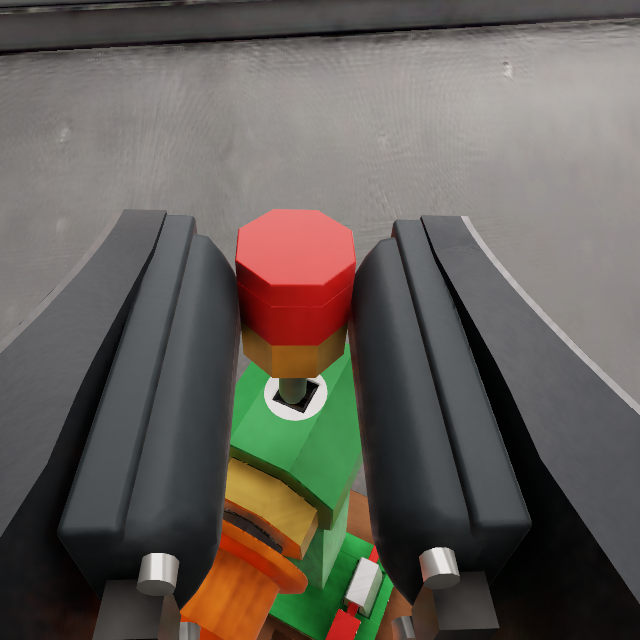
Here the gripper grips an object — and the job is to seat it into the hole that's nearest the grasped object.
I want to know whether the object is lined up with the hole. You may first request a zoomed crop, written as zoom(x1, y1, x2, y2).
zoom(160, 270, 430, 540)
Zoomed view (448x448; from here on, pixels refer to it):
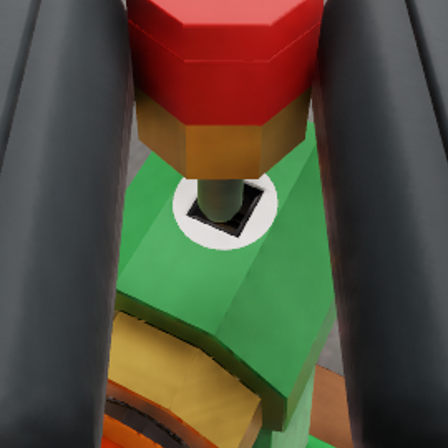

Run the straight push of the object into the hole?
Not yet. Tilt the object's tail end 3° left and 4° toward the camera, pivoting on its bottom. Move the object 0.8 mm right and 5.4 mm away from the camera. Then slide it straight in.
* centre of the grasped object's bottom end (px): (219, 210)
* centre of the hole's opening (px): (225, 202)
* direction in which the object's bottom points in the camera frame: [-0.05, 0.67, 0.74]

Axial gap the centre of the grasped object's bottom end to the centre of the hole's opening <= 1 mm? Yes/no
no
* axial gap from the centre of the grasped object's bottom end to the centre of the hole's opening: 7.7 mm
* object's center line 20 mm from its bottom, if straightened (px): (210, 105)
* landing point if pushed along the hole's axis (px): (222, 241)
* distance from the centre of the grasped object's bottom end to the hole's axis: 5.5 mm
